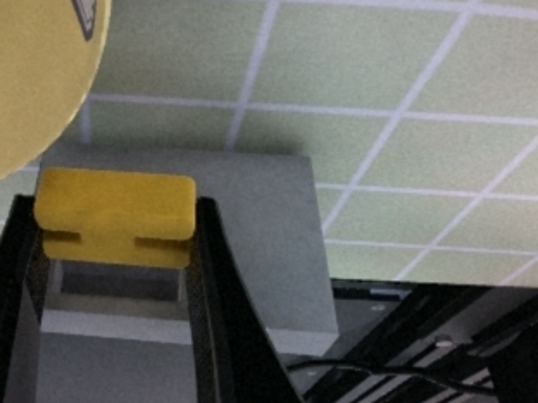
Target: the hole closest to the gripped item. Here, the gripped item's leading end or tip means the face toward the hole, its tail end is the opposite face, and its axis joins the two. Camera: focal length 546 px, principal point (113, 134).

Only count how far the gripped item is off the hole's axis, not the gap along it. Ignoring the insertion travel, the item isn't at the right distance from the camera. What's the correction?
Move it farther from the camera.
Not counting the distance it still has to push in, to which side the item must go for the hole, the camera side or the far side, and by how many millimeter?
To the far side, 1.8 mm.
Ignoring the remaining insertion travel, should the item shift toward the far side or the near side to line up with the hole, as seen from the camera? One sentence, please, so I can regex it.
It should shift toward the far side.
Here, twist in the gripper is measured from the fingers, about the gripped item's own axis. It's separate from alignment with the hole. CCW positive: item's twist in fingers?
-4°
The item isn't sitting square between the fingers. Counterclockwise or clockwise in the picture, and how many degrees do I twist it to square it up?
Counterclockwise, 4°
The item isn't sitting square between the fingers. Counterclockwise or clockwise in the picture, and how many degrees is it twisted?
Clockwise, 4°
